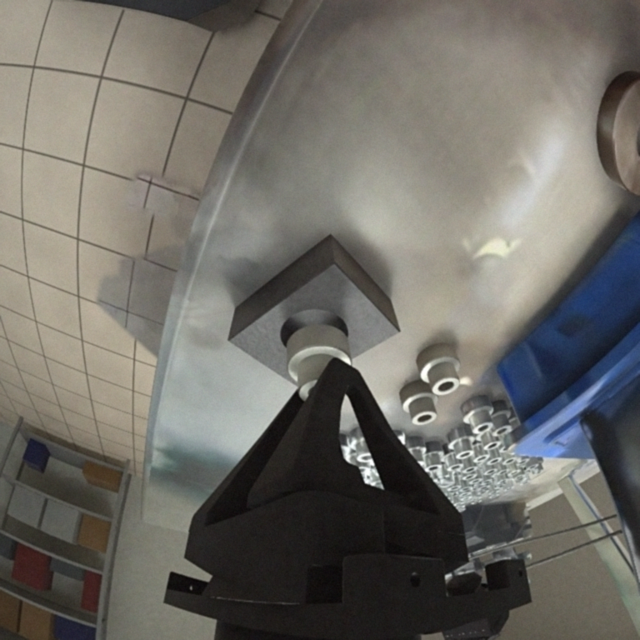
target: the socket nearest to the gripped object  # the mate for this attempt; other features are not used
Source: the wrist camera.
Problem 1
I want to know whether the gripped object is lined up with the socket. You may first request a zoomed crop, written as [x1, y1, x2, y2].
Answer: [260, 270, 380, 390]
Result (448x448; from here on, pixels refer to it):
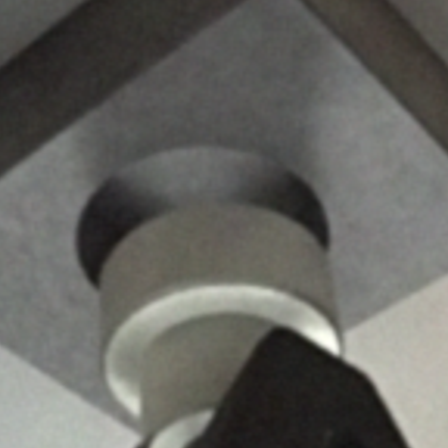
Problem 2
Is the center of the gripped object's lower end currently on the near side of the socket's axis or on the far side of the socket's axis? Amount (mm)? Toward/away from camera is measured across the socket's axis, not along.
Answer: Near side, 2.4 mm
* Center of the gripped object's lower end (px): (216, 289)
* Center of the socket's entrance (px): (203, 244)
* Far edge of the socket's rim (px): (206, 329)
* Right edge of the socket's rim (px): (330, 239)
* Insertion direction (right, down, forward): [-0.04, -0.67, 0.74]
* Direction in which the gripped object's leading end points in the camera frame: [-0.07, -0.67, 0.74]
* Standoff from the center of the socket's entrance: 10.3 mm
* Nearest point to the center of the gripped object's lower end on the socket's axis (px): (204, 302)
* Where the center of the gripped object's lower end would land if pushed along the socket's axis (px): (213, 231)
